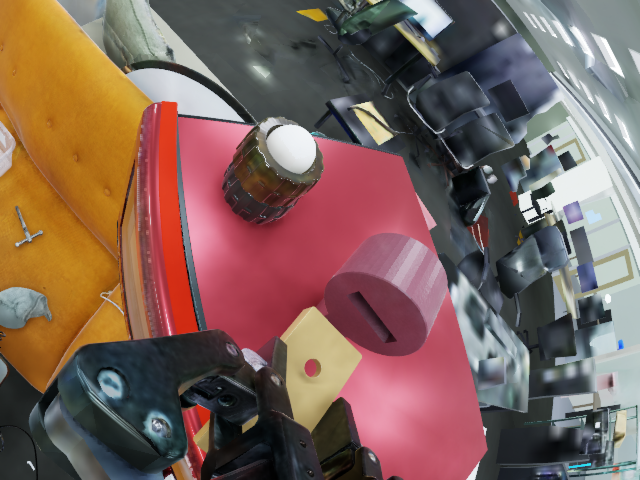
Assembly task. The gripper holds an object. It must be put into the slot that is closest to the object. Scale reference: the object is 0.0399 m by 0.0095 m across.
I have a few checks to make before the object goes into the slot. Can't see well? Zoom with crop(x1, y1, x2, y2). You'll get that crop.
crop(250, 190, 470, 410)
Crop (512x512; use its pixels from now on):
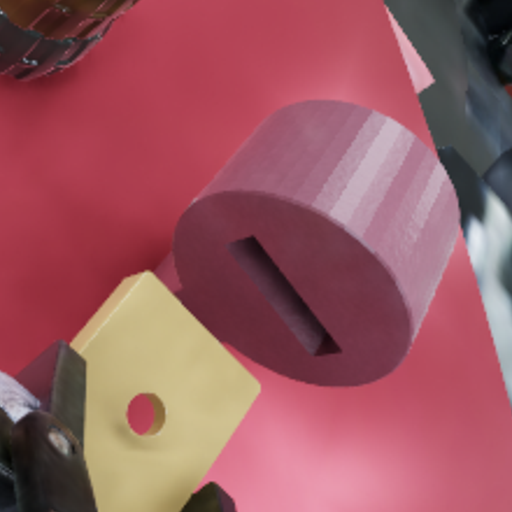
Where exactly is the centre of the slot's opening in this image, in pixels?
[284, 300]
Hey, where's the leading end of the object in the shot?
[196, 332]
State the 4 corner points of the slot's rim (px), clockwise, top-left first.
[223, 244], [253, 235], [343, 352], [312, 357]
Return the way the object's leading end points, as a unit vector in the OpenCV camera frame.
[0.55, -0.58, 0.61]
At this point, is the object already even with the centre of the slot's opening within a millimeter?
No
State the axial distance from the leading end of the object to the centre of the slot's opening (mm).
28 mm
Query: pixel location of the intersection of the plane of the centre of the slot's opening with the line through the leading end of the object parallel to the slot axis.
[253, 254]
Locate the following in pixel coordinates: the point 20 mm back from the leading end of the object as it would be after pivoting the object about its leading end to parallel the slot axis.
[147, 395]
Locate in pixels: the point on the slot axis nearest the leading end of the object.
[232, 379]
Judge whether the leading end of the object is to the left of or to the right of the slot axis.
Left
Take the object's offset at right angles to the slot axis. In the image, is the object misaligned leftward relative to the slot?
Yes
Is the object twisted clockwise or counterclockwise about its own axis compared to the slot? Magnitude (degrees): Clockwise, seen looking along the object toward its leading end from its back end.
Counterclockwise, 3°
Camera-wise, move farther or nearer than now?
Farther
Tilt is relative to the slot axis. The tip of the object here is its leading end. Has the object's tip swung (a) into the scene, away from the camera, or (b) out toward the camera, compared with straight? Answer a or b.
b
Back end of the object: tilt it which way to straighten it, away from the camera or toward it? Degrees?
Toward the camera, 5°
